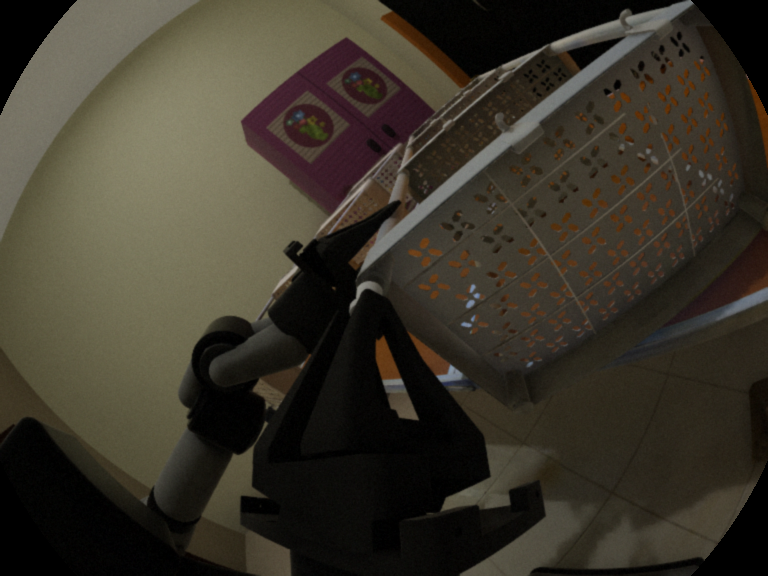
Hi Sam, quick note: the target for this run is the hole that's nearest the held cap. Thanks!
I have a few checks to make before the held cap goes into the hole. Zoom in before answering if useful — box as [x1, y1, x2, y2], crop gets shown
[320, 230, 420, 330]
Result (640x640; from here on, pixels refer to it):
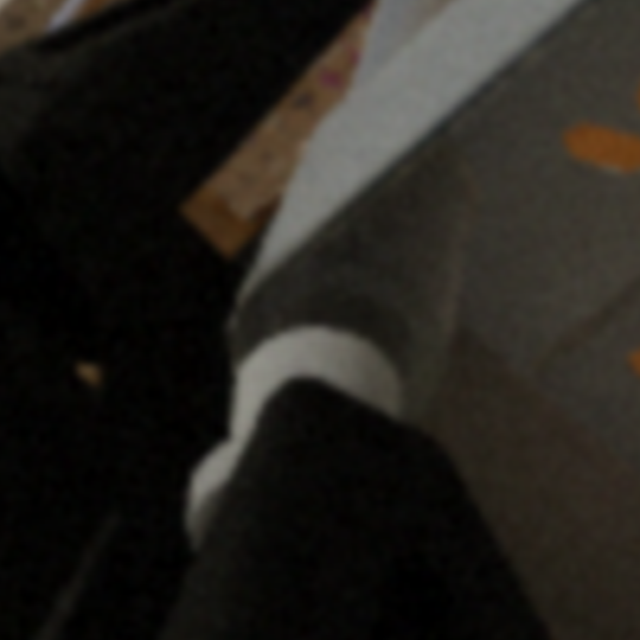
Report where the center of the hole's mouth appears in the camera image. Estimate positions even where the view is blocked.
[341, 354]
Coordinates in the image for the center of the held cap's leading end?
[317, 379]
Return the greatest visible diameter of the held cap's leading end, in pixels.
162 px
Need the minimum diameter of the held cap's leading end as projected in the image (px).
108 px
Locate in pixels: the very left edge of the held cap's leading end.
[237, 368]
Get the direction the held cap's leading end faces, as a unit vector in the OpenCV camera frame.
[-0.01, -0.74, 0.67]
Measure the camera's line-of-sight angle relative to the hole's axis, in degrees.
36.0°
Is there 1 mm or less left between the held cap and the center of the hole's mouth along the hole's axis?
no
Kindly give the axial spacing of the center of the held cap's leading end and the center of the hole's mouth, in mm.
16.4 mm
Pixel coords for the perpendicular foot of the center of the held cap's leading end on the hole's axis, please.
[312, 467]
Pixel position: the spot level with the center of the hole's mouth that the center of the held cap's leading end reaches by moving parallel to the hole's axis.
[346, 269]
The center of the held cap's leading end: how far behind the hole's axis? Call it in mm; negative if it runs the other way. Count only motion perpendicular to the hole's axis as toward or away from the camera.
-9.0
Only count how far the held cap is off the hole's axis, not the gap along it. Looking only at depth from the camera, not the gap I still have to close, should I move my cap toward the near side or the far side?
Toward the far side.
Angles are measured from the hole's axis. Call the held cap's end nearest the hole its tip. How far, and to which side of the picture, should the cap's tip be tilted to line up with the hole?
9.8° to the right
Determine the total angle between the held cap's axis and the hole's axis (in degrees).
14.4°
